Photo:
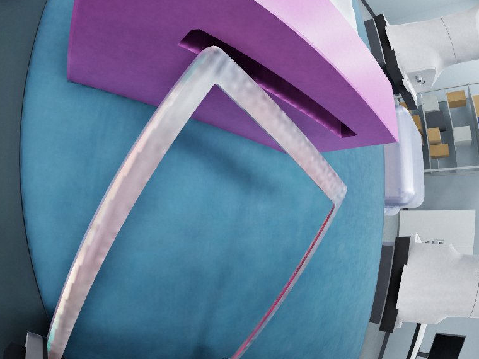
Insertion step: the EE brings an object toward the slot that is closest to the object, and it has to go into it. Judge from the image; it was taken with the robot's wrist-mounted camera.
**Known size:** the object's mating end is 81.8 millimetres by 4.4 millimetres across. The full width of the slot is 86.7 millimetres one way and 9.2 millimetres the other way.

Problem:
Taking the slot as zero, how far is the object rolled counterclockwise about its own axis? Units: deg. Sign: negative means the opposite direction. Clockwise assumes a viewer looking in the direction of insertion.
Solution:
0.0
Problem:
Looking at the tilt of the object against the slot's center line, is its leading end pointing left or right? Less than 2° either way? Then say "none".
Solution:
Right
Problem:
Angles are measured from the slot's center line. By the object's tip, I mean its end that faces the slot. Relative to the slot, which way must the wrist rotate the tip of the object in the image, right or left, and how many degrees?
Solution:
Left, 24.4 degrees
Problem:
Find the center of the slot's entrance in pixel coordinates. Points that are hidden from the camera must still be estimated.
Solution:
(295, 98)
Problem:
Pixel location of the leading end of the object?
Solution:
(300, 133)
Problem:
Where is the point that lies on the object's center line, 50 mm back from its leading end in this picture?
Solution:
(222, 268)
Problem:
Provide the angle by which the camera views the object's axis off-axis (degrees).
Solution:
67.9°
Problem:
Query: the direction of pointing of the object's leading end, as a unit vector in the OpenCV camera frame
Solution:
[0.51, -0.86, 0.10]
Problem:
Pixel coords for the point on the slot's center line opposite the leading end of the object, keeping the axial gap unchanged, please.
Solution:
(294, 133)
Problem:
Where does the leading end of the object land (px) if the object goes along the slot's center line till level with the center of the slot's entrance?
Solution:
(301, 98)
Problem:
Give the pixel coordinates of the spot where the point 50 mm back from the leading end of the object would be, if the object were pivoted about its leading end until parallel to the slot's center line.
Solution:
(286, 288)
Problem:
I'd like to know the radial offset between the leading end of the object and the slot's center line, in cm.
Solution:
0.2 cm
